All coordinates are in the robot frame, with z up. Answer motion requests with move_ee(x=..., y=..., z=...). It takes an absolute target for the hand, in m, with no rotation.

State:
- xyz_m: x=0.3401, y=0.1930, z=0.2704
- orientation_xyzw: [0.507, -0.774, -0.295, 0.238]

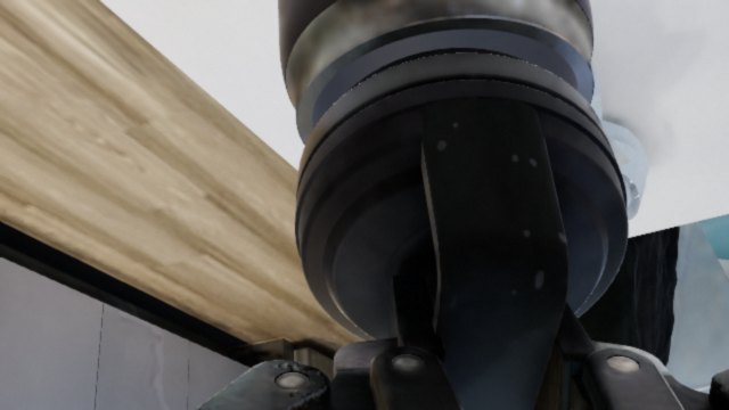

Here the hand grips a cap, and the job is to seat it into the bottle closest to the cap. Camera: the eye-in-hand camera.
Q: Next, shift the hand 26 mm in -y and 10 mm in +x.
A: move_ee(x=0.3501, y=0.1670, z=0.2704)
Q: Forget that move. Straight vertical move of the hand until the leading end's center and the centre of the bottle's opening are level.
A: move_ee(x=0.3401, y=0.1930, z=0.2554)
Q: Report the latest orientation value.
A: [0.507, -0.774, -0.295, 0.238]
